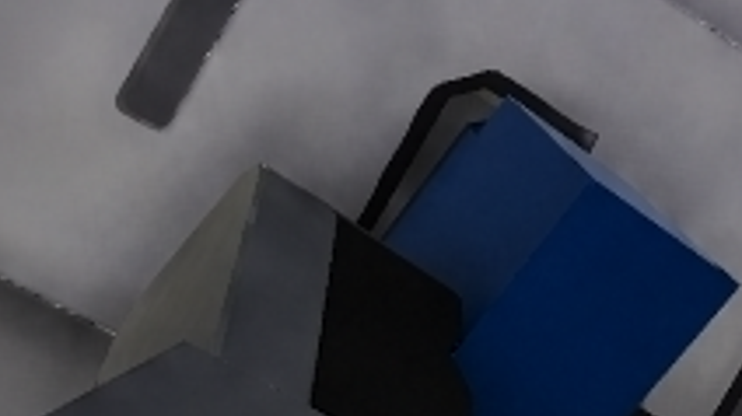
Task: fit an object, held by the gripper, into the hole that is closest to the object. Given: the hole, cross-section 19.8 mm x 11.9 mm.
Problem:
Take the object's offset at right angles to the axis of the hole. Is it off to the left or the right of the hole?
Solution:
left

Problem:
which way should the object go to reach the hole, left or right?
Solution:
right

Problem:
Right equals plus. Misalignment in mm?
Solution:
-1 mm

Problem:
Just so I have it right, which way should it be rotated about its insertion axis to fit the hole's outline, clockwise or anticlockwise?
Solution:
Anticlockwise

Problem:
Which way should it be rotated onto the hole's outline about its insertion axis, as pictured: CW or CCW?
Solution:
CCW

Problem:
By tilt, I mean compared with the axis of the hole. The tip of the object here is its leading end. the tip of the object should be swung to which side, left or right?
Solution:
right

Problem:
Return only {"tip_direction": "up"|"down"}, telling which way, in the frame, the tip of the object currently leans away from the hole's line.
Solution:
{"tip_direction": "up"}
